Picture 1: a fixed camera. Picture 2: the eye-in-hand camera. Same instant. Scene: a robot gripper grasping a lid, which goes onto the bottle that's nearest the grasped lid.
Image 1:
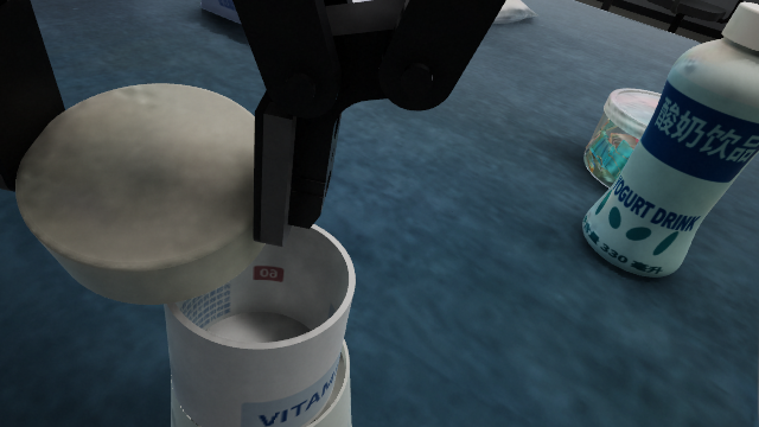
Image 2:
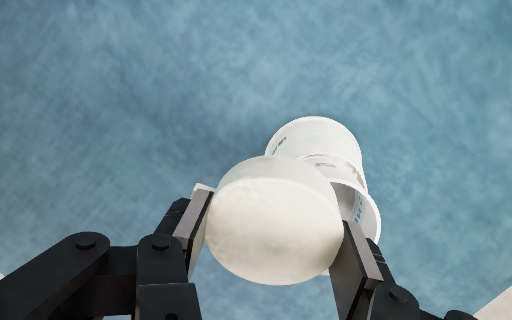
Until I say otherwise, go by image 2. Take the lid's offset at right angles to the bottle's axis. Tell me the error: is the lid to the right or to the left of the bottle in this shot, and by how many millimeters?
To the left, 21.3 millimeters
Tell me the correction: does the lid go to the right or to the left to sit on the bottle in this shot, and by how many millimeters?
To the right, 21.3 millimeters
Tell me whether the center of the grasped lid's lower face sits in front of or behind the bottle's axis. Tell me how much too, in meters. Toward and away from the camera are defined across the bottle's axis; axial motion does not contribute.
0.0176 m in front
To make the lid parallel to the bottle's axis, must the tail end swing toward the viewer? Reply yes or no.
yes
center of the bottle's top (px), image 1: [263, 270]
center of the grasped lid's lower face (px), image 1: [170, 210]
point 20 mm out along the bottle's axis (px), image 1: [266, 210]
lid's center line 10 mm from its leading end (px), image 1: [162, 186]
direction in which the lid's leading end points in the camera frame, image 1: [-0.16, 0.57, 0.81]
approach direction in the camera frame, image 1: [-0.18, 0.78, 0.60]
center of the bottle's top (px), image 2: [327, 228]
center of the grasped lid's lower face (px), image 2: [274, 207]
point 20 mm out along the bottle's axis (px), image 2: [335, 249]
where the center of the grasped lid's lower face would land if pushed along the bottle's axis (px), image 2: [274, 201]
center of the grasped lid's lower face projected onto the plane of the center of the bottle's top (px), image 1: [172, 232]
